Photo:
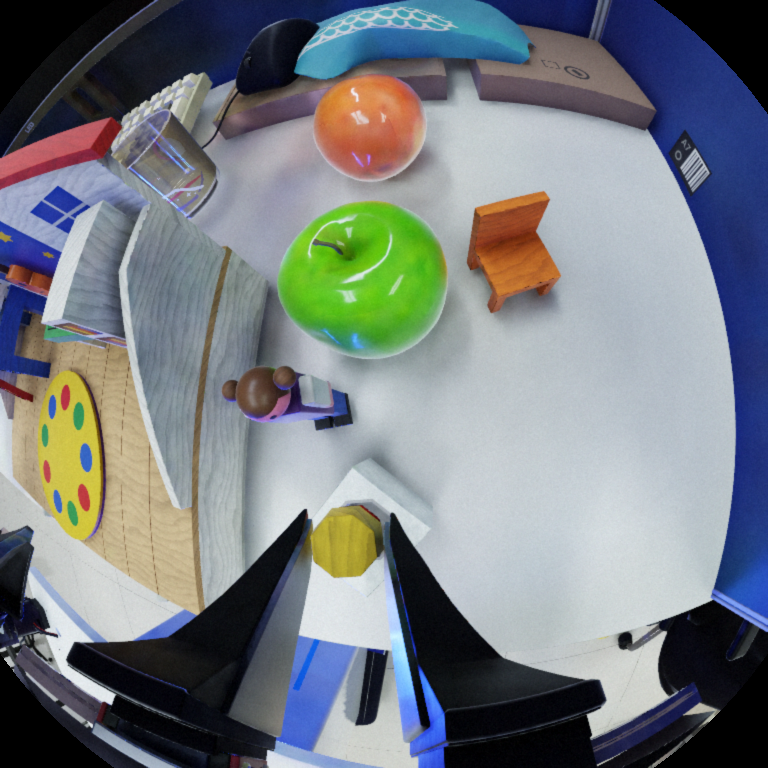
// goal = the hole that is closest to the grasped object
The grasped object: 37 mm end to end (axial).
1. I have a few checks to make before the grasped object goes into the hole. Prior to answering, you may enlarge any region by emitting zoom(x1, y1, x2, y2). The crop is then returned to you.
zoom(300, 450, 490, 640)
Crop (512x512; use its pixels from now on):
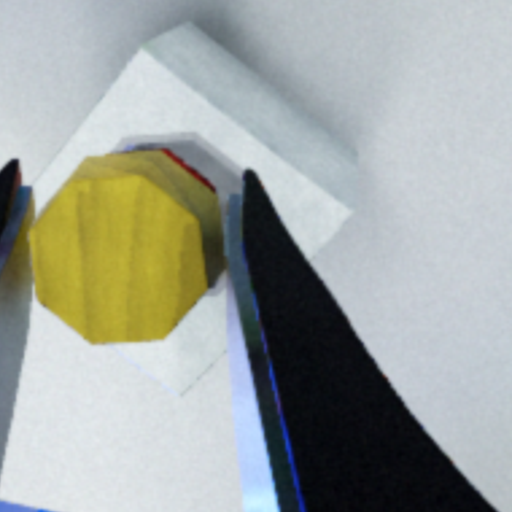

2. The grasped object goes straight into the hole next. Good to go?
Not yet. Swing the grasped object's back end 9° to the left and 12° toward the bottom of the picture, pivoting on its leading end. Move the grasped object 6 mm toward the bottom of the picture. Then push it straight in.
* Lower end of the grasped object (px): x=145, y=221
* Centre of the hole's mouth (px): x=170, y=218
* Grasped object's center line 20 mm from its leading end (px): x=132, y=239
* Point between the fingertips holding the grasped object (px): x=134, y=188
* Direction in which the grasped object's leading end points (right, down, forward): [-0.01, 0.33, 0.94]
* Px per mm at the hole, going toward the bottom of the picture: 5.4
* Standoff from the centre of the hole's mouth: 21 mm
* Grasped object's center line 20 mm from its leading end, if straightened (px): x=106, y=269
